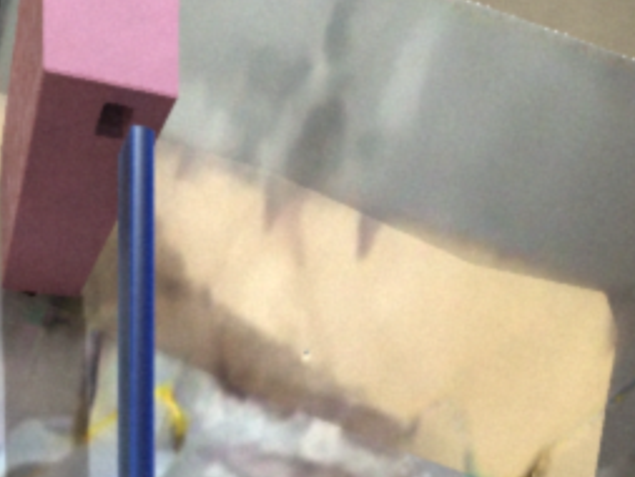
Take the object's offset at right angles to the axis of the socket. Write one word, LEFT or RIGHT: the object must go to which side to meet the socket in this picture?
LEFT
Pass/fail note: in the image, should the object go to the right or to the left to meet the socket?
To the left
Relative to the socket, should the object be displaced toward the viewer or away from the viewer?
Away from the viewer
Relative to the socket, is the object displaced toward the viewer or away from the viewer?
Toward the viewer
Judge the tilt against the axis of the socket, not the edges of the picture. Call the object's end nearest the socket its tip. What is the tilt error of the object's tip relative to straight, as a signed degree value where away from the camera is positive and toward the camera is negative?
+6.0°
